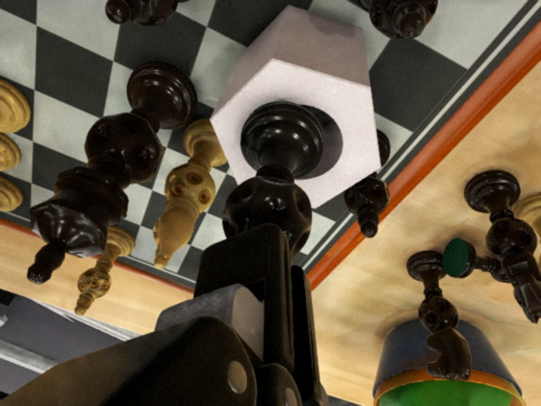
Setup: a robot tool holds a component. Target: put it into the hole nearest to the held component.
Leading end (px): (282, 137)
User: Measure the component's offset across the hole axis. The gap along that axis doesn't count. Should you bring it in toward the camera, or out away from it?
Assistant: Out away from it
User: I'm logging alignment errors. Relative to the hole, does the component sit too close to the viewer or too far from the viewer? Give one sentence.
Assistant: It sits too close to the viewer.
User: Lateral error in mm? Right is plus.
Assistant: -6 mm
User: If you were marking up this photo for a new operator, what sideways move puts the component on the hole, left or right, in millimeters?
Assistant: Right, 6 mm
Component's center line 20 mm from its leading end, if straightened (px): (276, 169)
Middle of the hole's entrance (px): (296, 144)
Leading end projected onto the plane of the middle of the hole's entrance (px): (282, 135)
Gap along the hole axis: 2 mm
